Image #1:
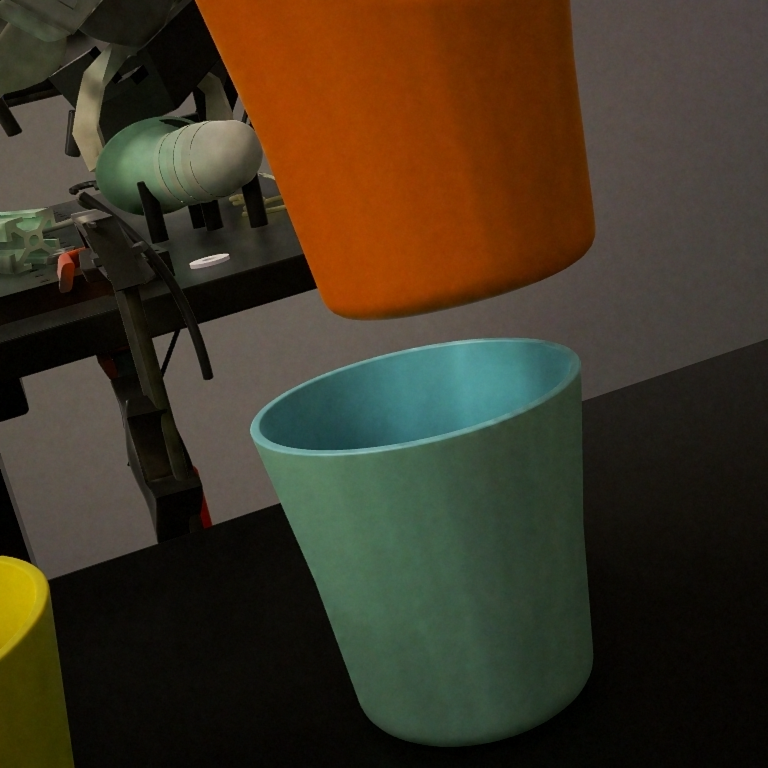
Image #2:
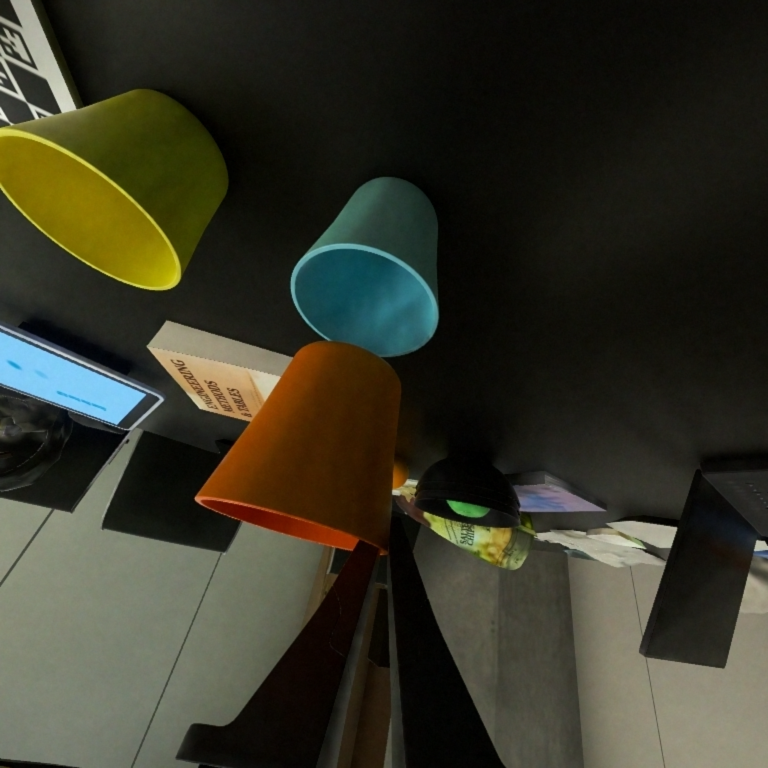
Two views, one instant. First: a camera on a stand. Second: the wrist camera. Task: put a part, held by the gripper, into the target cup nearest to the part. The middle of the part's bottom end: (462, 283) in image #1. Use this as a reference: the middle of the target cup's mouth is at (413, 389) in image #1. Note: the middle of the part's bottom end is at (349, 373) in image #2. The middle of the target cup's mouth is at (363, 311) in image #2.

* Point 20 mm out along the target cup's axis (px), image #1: (395, 308)
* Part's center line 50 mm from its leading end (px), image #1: (402, 51)
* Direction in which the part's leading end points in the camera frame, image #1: [0.26, 0.94, 0.24]
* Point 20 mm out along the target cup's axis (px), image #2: (353, 341)
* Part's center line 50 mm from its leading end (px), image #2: (319, 459)
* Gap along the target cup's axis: 25.8 mm
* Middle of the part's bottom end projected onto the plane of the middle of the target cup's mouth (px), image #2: (360, 337)
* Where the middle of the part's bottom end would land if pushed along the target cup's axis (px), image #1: (484, 395)

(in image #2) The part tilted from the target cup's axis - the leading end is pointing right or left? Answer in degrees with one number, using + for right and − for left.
1

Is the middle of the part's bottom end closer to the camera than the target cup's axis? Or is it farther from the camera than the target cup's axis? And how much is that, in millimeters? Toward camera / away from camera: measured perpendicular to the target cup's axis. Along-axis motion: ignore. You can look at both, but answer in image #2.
Farther, 22.3 mm

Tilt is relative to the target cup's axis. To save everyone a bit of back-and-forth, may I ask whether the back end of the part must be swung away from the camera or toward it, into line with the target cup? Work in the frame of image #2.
Away

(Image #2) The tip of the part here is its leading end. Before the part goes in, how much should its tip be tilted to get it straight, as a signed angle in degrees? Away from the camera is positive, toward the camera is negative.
-3°
